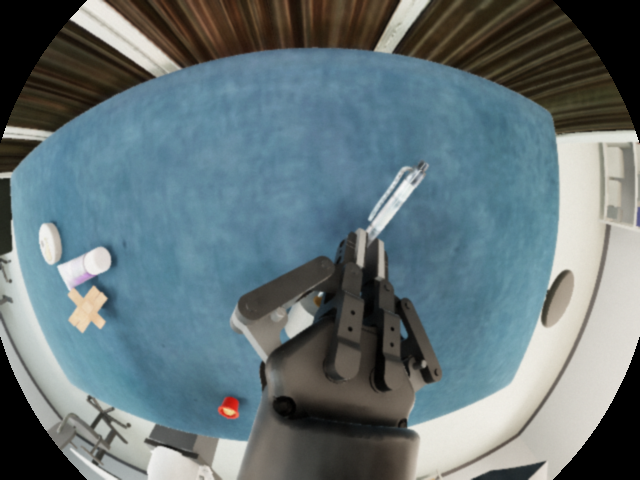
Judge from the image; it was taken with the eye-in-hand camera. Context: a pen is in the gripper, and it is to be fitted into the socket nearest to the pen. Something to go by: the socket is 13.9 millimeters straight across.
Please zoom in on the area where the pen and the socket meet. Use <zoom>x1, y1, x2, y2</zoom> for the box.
<zoom>270, 250, 370, 350</zoom>
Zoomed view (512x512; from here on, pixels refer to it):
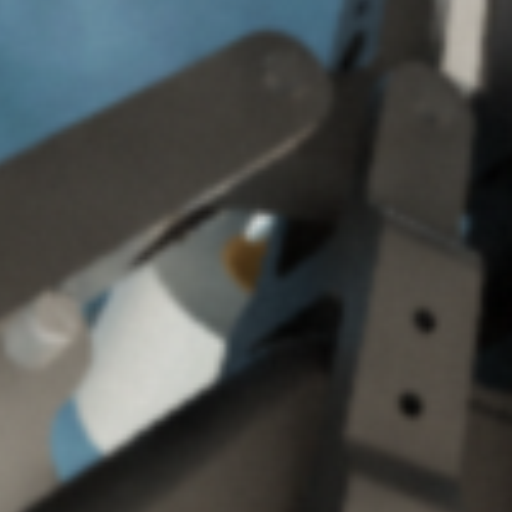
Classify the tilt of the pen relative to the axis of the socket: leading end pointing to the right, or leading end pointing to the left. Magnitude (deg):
Unclear from this view: somewhere between 32° left and 2° left. A closer look or another angle would help.
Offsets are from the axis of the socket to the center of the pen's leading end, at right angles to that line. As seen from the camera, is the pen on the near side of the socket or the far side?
near
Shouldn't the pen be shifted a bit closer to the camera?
No
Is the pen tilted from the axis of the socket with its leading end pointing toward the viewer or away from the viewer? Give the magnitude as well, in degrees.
Can't tell exactly from this view: probably between 3° toward and 27° away. A closer look or another angle would help.
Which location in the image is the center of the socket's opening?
[265, 267]
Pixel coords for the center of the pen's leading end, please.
[253, 235]
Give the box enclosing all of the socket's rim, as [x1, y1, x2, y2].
[229, 240, 300, 296]
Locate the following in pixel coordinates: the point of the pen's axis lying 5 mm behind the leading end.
[267, 218]
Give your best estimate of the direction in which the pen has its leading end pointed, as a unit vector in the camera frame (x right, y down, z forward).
[-0.49, 0.72, 0.49]
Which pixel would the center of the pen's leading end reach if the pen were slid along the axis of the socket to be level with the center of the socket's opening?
[237, 263]
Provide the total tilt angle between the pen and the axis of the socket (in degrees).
9
